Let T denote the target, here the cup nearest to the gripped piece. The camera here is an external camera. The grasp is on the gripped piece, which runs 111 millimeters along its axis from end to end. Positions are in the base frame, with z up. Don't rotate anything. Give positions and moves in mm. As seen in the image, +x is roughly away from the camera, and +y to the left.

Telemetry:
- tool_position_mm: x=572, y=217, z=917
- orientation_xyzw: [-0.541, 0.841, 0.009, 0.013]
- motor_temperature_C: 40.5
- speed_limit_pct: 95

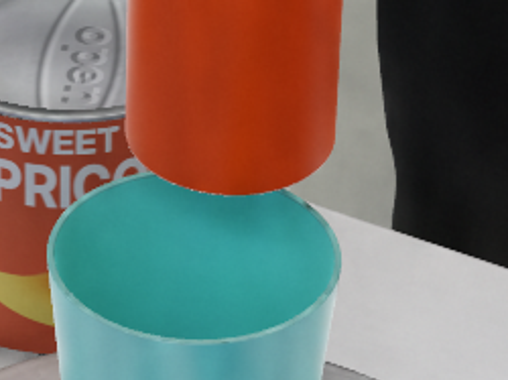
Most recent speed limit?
95%
